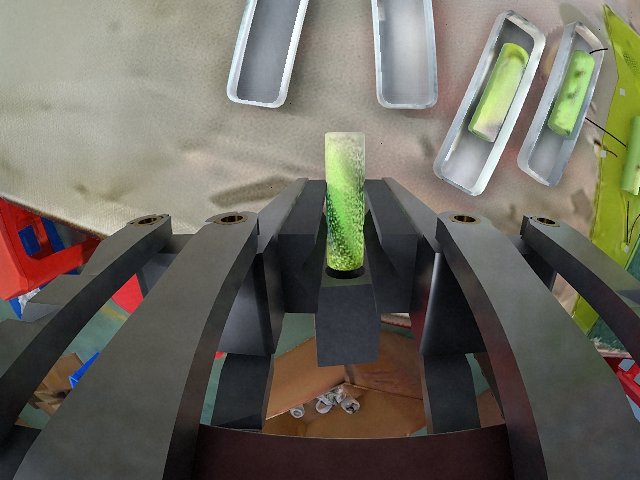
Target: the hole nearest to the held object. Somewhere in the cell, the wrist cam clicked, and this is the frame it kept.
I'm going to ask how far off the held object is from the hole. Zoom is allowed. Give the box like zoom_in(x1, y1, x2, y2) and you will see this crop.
zoom_in(260, 130, 440, 310)
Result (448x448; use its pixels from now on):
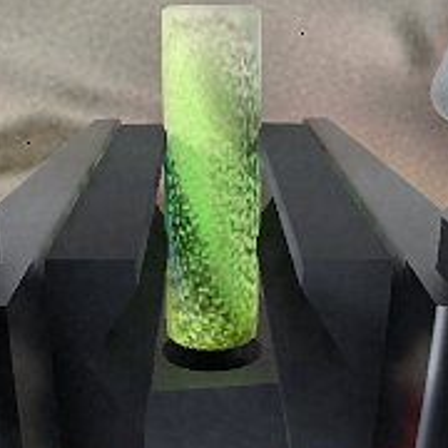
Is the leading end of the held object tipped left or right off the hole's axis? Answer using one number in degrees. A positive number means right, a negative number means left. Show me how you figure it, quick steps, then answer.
Leading end at (211, 333)
50 mm back along its center line: (211, 20)
If it were straight, that would be at (205, 20)
The difference has a component of 5.4 px right
At about 6.78 px/mm, that's 5.4 / 6.78 = 0.8 mm
Its back end leans asin(0.8 / 50) = 1° that way, so its leading end points left
=> -1
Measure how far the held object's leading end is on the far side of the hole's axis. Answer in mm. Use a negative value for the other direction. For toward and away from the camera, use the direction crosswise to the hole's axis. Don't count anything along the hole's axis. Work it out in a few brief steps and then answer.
Leading end at (211, 333), hole at (212, 348)
Gap along the axis ≈ 4.0 mm
Pushed straight in, it lands at (211, 355)
Its miss has a component of 7.2 px to the near side
Scale that way ≈ 2.65 px/mm
Offset = 7.2 / 2.65 = 2.7 mm
=> -2.7
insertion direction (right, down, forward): [0.04, 0.94, 0.35]
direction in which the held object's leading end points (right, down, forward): [0.02, 0.95, 0.31]
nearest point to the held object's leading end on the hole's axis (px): (212, 327)
